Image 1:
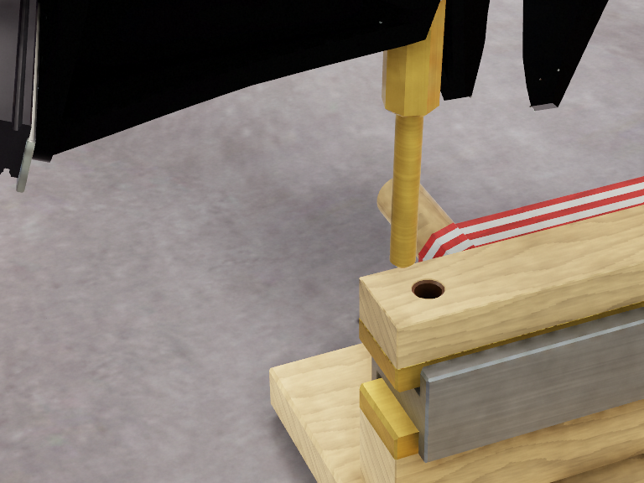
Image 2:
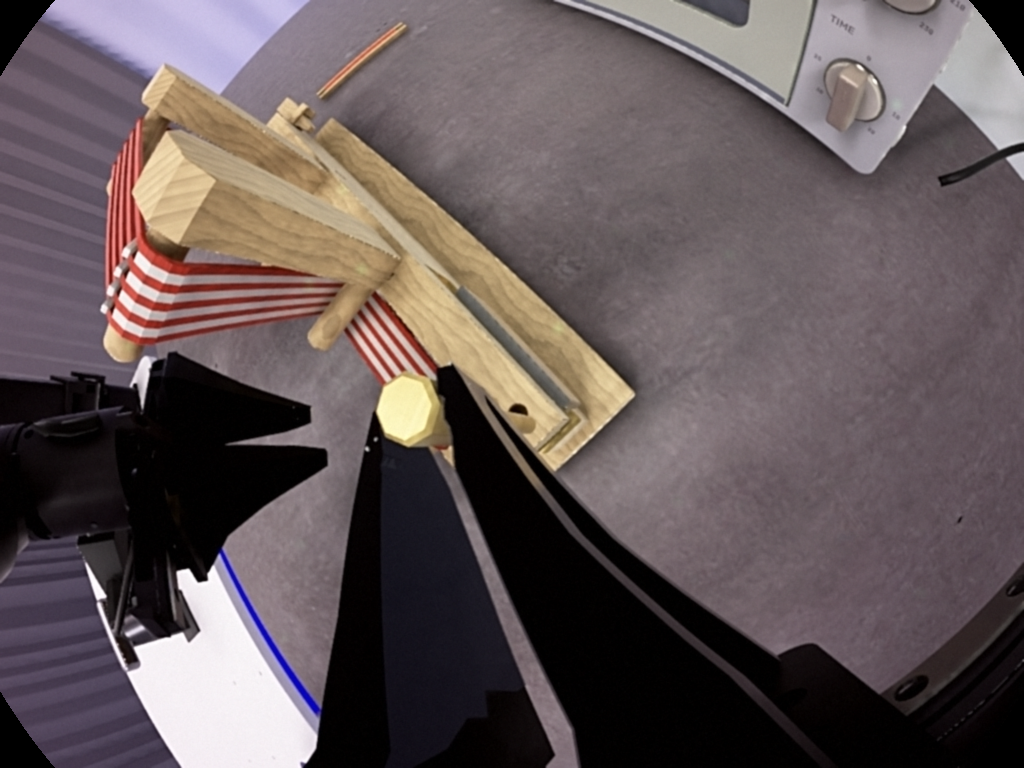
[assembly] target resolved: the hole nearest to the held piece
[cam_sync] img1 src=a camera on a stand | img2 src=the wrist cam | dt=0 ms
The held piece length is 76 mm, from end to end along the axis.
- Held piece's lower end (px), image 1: [402, 264]
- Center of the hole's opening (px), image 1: [428, 288]
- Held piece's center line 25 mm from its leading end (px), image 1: [406, 172]
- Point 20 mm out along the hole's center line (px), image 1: [430, 217]
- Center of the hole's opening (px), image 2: [517, 413]
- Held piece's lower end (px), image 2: [528, 425]
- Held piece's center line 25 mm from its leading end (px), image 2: [504, 422]
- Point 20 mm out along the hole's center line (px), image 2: [498, 412]
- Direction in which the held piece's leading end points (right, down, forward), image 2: [0.30, 0.13, 0.95]
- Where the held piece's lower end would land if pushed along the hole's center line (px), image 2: [536, 425]
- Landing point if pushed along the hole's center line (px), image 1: [401, 302]
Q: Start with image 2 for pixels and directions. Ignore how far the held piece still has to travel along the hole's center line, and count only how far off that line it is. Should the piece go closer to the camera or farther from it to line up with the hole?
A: Farther
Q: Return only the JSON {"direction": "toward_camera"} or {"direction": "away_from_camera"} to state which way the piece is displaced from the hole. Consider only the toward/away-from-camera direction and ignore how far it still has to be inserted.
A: {"direction": "toward_camera"}
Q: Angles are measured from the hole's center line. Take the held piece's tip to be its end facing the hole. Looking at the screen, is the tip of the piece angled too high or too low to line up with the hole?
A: Too low
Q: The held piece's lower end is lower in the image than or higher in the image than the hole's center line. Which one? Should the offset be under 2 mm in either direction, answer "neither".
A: Lower
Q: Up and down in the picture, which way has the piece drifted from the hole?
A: Down
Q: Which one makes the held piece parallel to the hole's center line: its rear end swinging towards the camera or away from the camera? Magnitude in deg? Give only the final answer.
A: 1.4 deg away
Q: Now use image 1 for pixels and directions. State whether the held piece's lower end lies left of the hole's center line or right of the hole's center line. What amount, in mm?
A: 6 mm left
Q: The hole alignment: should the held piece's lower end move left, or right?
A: Right
